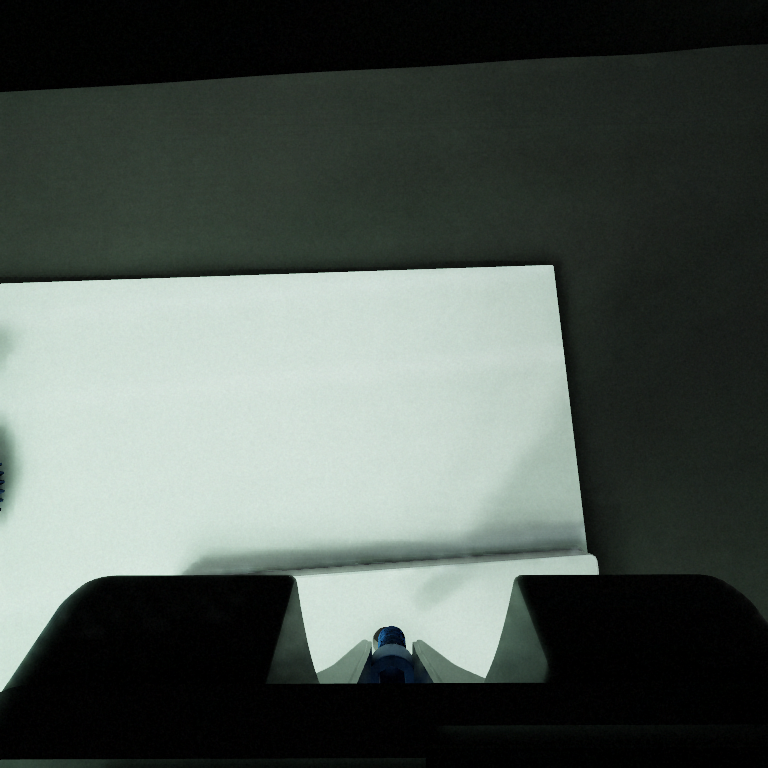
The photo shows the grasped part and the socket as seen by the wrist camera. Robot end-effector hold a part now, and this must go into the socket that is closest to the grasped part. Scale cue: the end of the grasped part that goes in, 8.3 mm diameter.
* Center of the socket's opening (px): (386, 641)
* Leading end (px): (391, 639)
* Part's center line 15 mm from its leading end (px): (391, 659)
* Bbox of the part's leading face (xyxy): [378, 624, 405, 653]
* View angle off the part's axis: 19.7 degrees
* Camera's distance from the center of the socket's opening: 20.3 cm
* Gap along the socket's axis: 15.6 mm
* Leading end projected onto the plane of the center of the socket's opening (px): (388, 626)

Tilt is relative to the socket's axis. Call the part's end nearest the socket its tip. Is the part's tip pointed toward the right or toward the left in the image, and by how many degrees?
Toward the right, 4.6°

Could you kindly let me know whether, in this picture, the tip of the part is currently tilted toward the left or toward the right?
The tip is tilted toward the right.

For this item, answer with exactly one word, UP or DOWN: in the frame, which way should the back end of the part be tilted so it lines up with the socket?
UP

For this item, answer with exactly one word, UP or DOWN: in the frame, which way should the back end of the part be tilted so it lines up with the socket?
UP

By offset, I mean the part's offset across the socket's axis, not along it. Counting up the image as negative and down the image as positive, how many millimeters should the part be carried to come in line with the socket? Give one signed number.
+4.7 mm

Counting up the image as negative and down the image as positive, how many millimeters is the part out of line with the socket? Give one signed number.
-4.7 mm
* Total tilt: 6.9 degrees
